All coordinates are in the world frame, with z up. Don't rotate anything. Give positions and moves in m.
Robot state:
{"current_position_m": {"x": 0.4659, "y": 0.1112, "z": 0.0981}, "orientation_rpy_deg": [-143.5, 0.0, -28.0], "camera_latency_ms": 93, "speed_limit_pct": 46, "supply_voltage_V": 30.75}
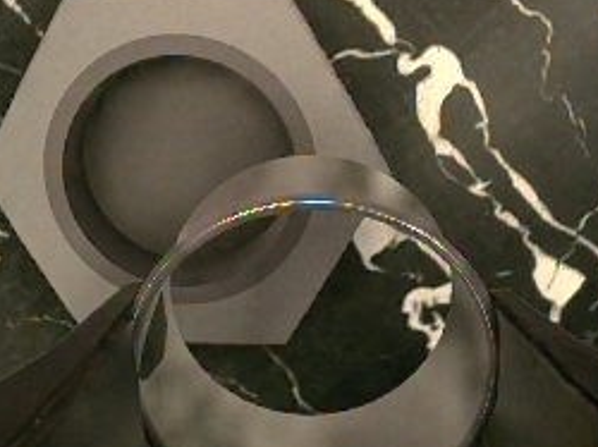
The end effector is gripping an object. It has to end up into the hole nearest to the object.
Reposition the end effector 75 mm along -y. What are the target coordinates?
{"x": 0.4659, "y": 0.0362, "z": 0.0981}
